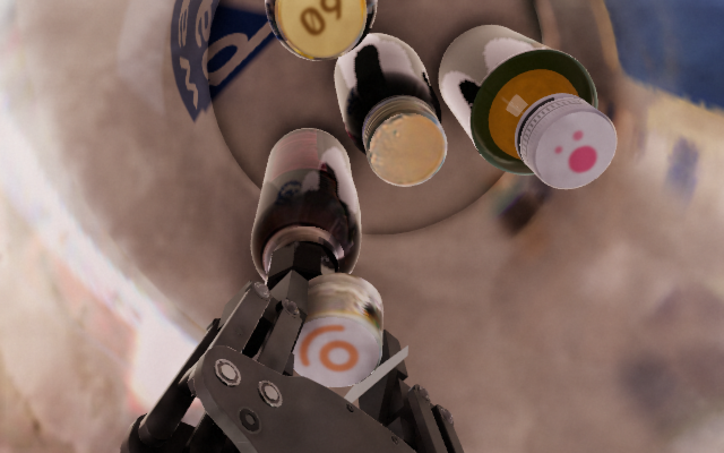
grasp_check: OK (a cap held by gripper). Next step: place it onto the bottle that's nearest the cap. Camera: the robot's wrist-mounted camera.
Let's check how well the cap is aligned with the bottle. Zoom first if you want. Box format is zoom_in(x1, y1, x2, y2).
zoom_in(240, 160, 500, 420)
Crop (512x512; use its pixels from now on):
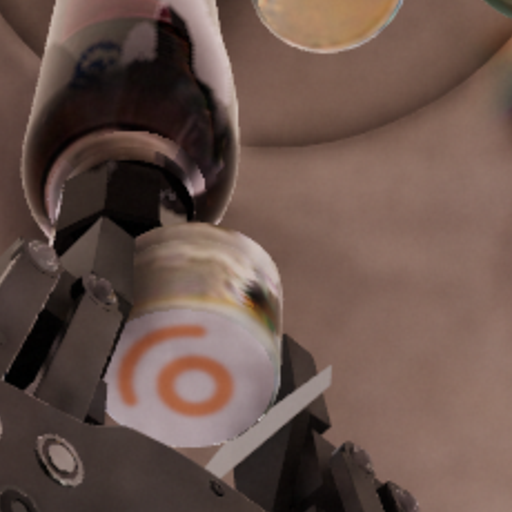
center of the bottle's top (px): (115, 268)
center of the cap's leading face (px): (191, 298)
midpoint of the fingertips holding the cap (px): (180, 321)
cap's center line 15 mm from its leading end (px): (187, 354)
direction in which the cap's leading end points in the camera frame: [0.00, -0.46, 0.89]
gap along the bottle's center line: 12.5 mm
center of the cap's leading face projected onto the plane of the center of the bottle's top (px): (190, 256)

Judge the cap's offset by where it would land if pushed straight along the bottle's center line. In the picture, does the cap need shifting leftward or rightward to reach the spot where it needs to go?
It needs shifting leftward.

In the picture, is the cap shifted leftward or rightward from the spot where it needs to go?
It's shifted rightward.

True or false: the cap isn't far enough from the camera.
True

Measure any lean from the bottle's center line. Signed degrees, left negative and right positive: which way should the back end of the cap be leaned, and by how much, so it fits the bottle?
+4°
